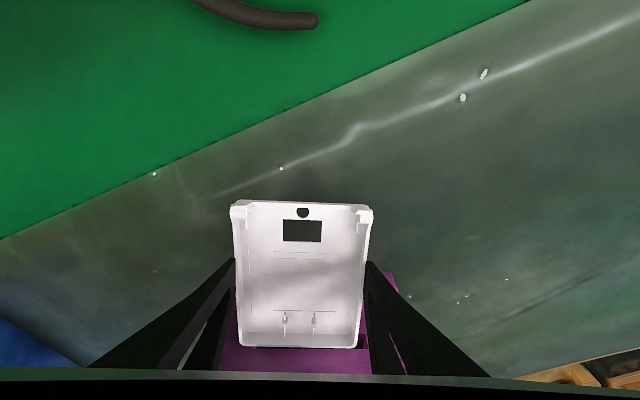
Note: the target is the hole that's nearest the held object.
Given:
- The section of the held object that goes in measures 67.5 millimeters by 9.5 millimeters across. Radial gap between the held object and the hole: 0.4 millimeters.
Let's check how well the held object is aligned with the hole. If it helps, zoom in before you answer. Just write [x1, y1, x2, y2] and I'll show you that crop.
[190, 170, 410, 390]
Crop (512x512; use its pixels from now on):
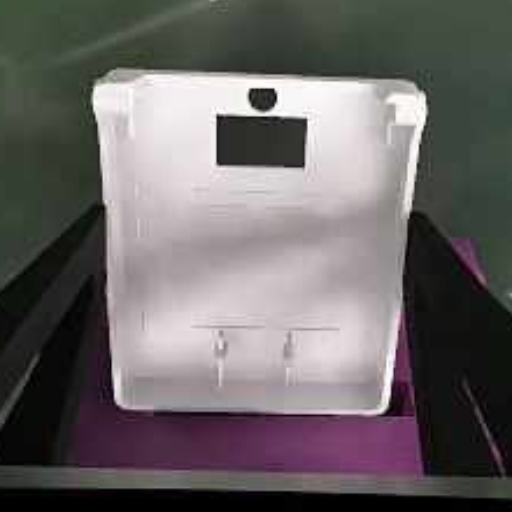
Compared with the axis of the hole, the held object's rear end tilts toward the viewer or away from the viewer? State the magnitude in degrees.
away, 5°
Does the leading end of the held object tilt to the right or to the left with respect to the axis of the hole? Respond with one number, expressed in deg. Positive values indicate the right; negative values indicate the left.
-1
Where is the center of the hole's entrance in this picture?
[280, 397]
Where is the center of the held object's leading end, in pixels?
[253, 397]
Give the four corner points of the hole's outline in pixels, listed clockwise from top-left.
[150, 379], [408, 380], [415, 416], [142, 415]
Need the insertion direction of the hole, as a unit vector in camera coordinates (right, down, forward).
[-0.03, 0.91, 0.42]
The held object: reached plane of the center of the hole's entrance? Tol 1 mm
yes
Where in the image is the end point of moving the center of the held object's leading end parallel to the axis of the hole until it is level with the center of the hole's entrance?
[253, 400]
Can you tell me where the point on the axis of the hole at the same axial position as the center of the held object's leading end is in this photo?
[280, 394]
